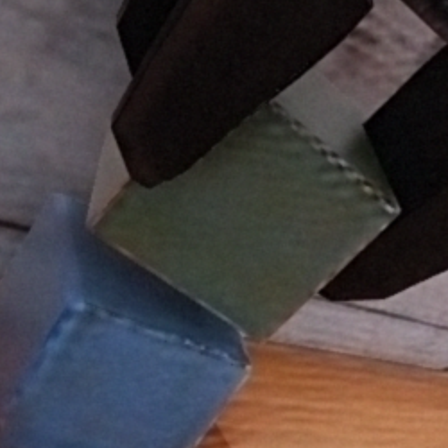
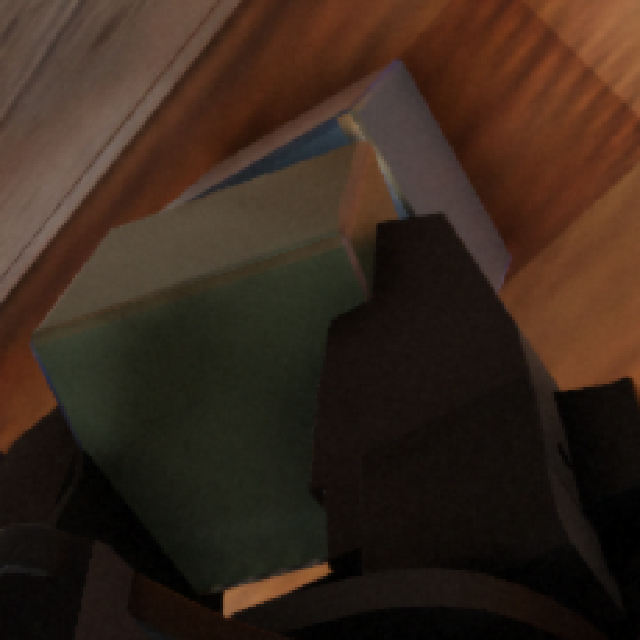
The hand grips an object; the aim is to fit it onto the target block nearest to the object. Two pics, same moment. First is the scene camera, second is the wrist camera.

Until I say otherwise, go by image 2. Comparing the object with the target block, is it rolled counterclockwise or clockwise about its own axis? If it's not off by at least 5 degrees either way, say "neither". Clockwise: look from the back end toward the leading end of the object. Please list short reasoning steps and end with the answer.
Across its leading end, its midline runs from [160, 351] to [419, 267]
Matched to the target block, that would run from [172, 372] to [407, 243]
So it's rolled about 11° clockwise
Answer: clockwise

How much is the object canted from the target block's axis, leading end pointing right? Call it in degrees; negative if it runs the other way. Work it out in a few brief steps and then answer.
Leading end at [285, 310]
20 mm back along its center line: [260, 390]
If it were straight, that would be at [229, 386]
The difference has a component of 30.4 px right
At about 10.34 px/mm, that's 30.4 / 10.34 = 2.9 mm
Its back end leans asin(2.9 / 20) = 8° that way, so its leading end points left
Answer: -8

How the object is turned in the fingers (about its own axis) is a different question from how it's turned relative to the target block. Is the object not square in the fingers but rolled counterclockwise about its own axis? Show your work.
Across its leading end, its midline runs from [160, 351] to [419, 267]
Square in the fingers, that would run from [172, 373] to [407, 242]
So it's rolled about 11° clockwise
Answer: no
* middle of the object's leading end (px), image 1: [181, 239]
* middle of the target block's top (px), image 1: [155, 277]
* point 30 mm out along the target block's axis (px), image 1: [262, 117]
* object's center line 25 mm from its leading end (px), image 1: [292, 121]
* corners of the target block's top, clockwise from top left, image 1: [52, 186], [219, 258], [258, 368], [72, 302]
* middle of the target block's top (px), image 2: [303, 288]
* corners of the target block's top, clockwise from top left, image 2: [130, 233], [347, 106], [484, 344], [265, 445]
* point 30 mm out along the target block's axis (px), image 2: [221, 399]
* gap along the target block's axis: 7.6 mm
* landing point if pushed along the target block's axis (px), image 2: [303, 286]
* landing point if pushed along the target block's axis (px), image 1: [155, 277]

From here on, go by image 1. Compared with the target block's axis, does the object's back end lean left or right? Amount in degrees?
right, 8 degrees
